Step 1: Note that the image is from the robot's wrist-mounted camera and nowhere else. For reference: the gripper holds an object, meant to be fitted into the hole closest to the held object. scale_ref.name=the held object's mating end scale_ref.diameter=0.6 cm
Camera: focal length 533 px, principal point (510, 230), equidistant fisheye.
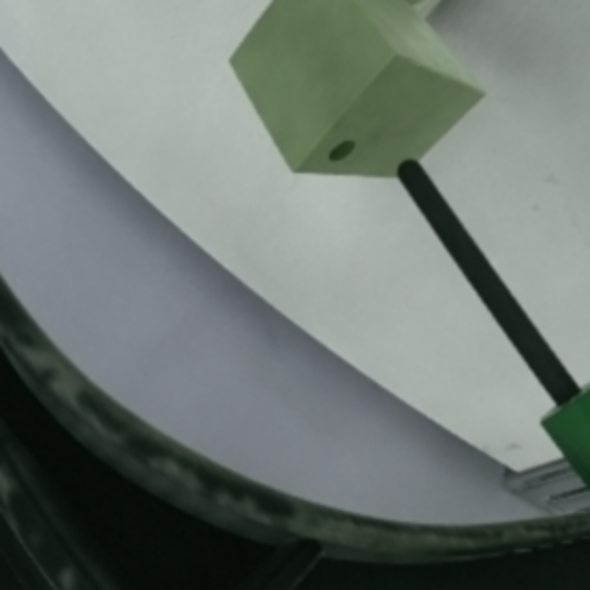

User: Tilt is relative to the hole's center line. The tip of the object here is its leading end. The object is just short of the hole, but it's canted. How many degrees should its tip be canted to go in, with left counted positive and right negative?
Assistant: +2°

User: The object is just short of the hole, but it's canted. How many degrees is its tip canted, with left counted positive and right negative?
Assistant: -2°

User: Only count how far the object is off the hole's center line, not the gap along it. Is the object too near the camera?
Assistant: No

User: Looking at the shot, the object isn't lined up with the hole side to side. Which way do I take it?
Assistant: Left

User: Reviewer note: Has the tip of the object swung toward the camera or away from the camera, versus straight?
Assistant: The tip has swung 3° away from the camera.
